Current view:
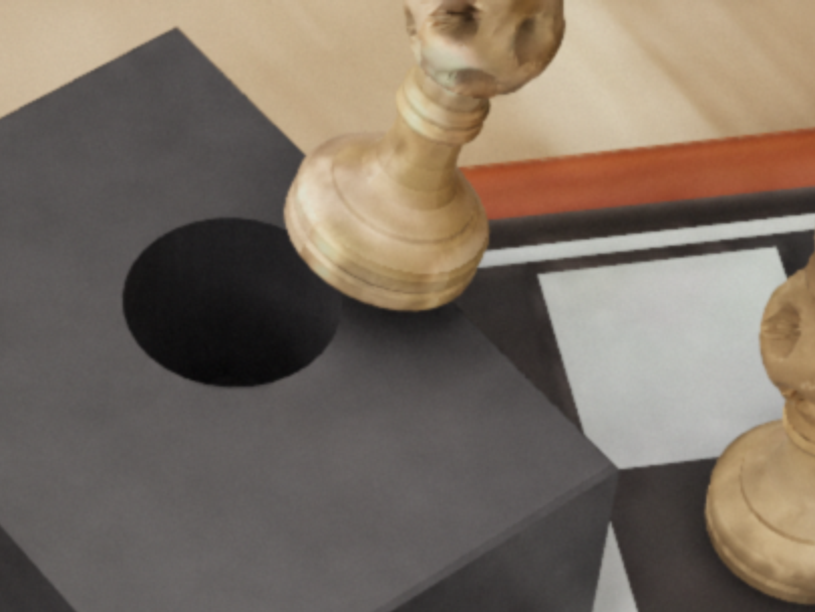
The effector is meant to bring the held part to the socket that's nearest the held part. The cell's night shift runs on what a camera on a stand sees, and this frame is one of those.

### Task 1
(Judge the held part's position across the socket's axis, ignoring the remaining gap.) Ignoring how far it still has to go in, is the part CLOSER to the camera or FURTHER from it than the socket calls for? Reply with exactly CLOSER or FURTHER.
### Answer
FURTHER
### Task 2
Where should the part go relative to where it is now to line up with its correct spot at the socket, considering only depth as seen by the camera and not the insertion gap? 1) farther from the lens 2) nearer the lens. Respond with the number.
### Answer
2
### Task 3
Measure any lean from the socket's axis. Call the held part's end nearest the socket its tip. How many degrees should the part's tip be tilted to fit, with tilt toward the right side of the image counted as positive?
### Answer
15°
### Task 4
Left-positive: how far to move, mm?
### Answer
19.8 mm
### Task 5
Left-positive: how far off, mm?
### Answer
-19.8 mm
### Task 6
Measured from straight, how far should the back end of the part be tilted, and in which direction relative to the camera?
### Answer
6°, toward the camera
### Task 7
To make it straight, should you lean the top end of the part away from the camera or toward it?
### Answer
toward
